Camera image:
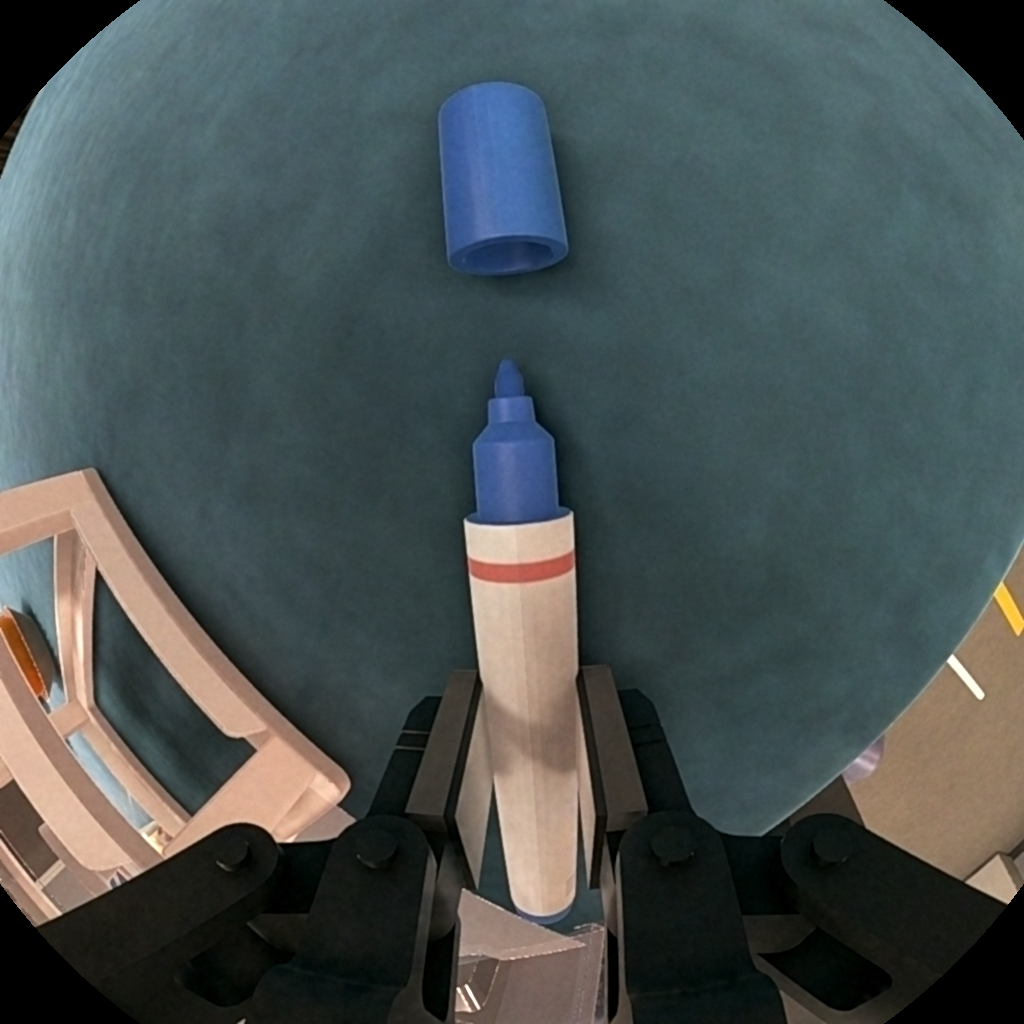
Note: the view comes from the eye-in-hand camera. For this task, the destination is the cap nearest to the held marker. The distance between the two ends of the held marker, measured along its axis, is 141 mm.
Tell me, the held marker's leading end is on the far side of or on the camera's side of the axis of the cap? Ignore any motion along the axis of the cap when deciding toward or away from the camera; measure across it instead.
Far side
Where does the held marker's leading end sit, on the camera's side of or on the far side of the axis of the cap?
Far side
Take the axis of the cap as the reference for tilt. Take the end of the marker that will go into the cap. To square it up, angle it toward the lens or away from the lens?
Toward the lens
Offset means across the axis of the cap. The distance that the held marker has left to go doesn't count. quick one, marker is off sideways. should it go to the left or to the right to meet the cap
to the right
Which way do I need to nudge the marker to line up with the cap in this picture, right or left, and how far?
Right, 1.9 mm
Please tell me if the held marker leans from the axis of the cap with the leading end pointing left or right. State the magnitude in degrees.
Right, 1 deg
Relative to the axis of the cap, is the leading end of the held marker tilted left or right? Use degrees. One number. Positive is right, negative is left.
1
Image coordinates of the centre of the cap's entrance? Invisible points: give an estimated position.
[508, 257]
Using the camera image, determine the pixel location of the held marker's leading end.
[507, 359]
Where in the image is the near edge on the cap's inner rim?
[507, 242]
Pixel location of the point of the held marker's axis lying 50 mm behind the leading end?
[527, 647]
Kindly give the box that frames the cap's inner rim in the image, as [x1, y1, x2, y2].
[464, 242, 552, 271]
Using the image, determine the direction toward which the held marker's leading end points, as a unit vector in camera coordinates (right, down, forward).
[-0.07, -0.98, -0.16]
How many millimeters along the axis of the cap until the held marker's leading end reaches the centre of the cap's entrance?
16.4 mm
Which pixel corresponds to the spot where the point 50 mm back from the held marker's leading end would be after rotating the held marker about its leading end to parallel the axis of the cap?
[533, 636]
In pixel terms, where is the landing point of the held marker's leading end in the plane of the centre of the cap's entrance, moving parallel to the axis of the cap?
[497, 266]
